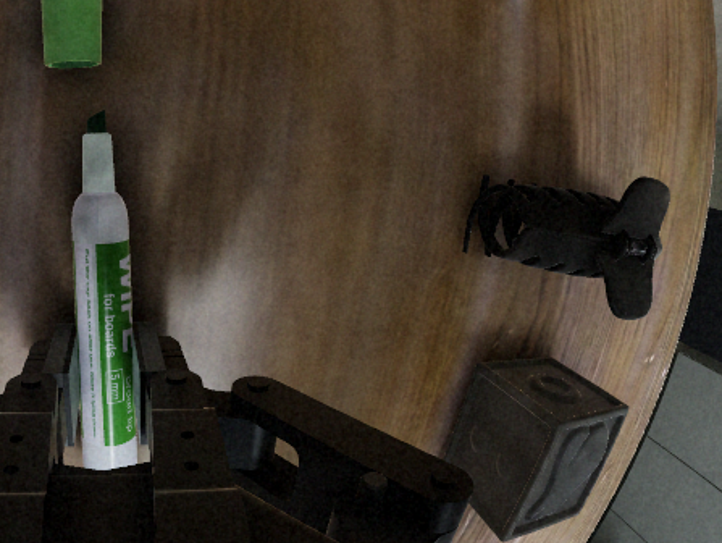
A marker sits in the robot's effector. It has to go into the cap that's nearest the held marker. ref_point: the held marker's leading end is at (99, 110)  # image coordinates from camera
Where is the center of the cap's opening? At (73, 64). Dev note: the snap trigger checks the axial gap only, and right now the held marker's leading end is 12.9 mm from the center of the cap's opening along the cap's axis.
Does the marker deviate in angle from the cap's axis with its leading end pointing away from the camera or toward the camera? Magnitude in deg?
away, 1.6°
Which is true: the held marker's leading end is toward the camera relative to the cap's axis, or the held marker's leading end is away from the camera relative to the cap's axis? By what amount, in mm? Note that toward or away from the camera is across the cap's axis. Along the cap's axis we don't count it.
Can't tell exactly from this view: somewhere between 1 mm away and 15 mm away. I'd look again from closer, or from another side.
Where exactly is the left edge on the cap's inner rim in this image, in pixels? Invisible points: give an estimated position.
(48, 65)
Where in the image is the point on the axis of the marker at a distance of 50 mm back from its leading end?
(105, 284)
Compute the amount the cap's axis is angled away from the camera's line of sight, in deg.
82.2°
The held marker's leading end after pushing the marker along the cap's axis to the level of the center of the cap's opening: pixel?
(97, 64)
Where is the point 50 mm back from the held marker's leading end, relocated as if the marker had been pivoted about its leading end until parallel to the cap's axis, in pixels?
(104, 283)
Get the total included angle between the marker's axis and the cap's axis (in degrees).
1.6°
